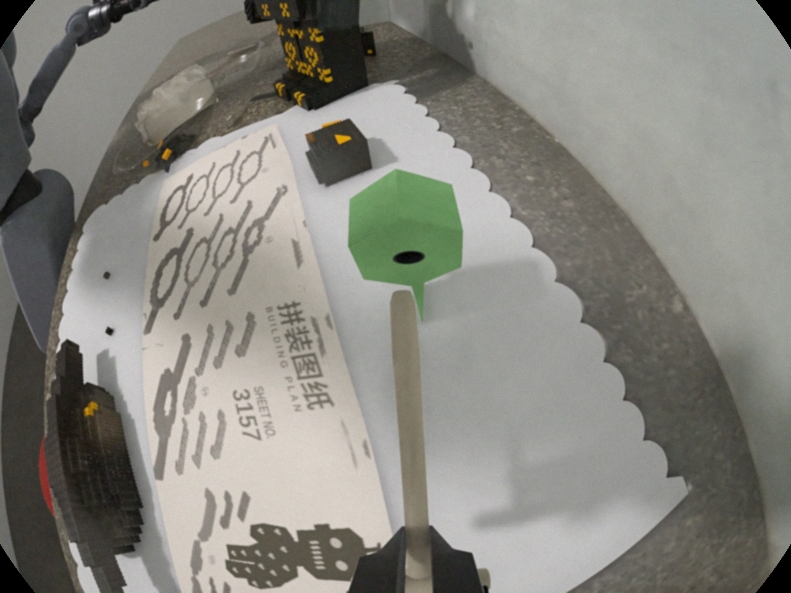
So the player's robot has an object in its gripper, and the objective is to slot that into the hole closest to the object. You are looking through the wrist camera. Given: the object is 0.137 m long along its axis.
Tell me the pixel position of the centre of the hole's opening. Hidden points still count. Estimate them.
(408, 257)
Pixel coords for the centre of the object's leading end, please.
(401, 290)
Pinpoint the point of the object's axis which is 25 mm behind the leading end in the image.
(405, 342)
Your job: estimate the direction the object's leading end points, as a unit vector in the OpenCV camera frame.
[-0.05, -0.89, 0.45]
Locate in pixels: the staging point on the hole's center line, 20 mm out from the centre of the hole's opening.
(412, 294)
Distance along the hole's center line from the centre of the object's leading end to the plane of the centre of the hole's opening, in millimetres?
15.6 mm
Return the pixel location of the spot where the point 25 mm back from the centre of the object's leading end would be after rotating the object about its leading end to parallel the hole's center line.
(405, 342)
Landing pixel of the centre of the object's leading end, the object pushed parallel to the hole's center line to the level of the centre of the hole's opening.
(399, 262)
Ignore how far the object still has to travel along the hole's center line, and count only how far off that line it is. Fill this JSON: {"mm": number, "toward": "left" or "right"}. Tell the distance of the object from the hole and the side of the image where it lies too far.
{"mm": 4.8, "toward": "left"}
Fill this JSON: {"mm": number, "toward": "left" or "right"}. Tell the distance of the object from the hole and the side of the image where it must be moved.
{"mm": 4.8, "toward": "right"}
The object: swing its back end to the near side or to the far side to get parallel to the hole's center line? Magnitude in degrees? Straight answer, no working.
Near side, 1°
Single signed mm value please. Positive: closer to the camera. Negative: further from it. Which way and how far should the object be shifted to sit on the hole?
3.6
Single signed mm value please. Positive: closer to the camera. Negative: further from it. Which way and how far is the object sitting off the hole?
-3.6
